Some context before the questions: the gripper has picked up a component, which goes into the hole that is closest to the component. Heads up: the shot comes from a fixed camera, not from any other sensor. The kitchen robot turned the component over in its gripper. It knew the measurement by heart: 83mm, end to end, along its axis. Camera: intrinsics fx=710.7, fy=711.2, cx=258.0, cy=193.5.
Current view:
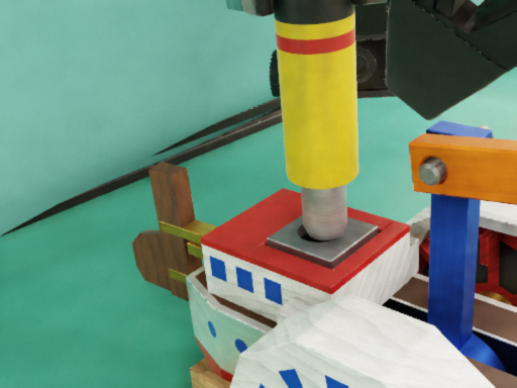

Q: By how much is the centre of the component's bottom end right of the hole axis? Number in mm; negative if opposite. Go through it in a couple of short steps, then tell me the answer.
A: Bottom at (325, 230), hole at (319, 230)
Gap along the axis ≈ 1.3 mm
Pushed straight in, it lands at (325, 234)
Its miss has a component of 5.7 px right
Scale that way ≈ 3.11 px/mm
Offset = 5.7 / 3.11 = 1.8 mm
Answer: +1.8

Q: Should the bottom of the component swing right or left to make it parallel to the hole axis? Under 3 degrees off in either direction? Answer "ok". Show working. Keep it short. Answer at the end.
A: Bottom at (325, 230)
50 mm back along its center line: (317, 82)
If it were straight, that would be at (317, 80)
The difference has a component of 0.2 px left
At about 3.48 px/mm, that's 0.2 / 3.48 = 0.1 mm
Its tail end leans asin(0.1 / 50) = 0° that way
Answer: ok

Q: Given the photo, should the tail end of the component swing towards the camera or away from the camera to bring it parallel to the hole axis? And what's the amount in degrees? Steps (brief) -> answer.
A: If it were straight, the component would be seen about 61° from end-on
It's seen about 58° from end-on
Its tail end leans 61 - 58 = 3° towards the camera, so its bottom points away from the camera
Answer: away, 3 degrees

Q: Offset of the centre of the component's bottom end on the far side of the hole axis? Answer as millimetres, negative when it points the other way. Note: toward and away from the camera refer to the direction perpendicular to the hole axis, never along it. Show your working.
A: Bottom at (325, 230), hole at (319, 230)
Gap along the axis ≈ 1.3 mm
Pushed straight in, it lands at (325, 234)
Its miss has a component of 3.7 px towards the camera
Scale that way ≈ 1.53 px/mm
Offset = 3.7 / 1.53 = 2.4 mm
Answer: -2.4

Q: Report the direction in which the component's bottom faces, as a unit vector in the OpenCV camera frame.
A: [0.09, 0.87, 0.48]

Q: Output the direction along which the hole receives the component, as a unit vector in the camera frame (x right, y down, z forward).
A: [0.09, 0.89, 0.44]
